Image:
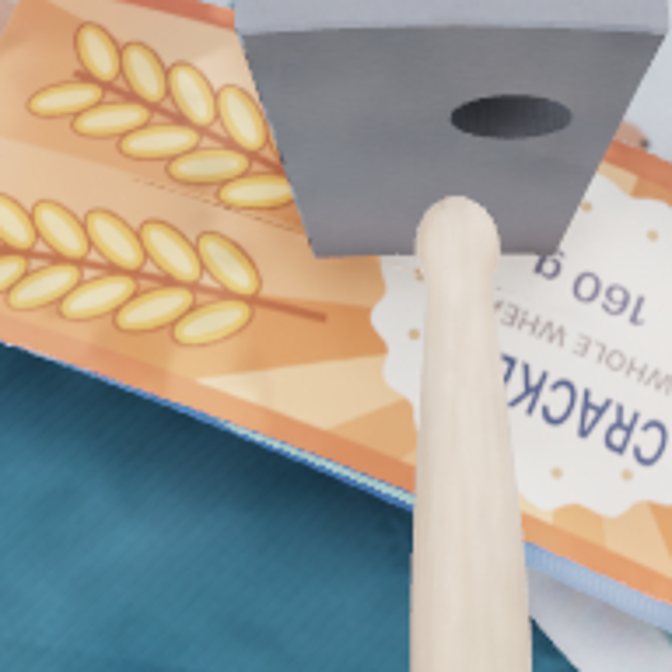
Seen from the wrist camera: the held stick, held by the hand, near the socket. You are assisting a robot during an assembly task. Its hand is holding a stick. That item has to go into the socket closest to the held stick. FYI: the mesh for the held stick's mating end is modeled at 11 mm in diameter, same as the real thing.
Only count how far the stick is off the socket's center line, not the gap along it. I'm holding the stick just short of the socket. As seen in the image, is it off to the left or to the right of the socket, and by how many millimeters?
To the left, 7.9 mm
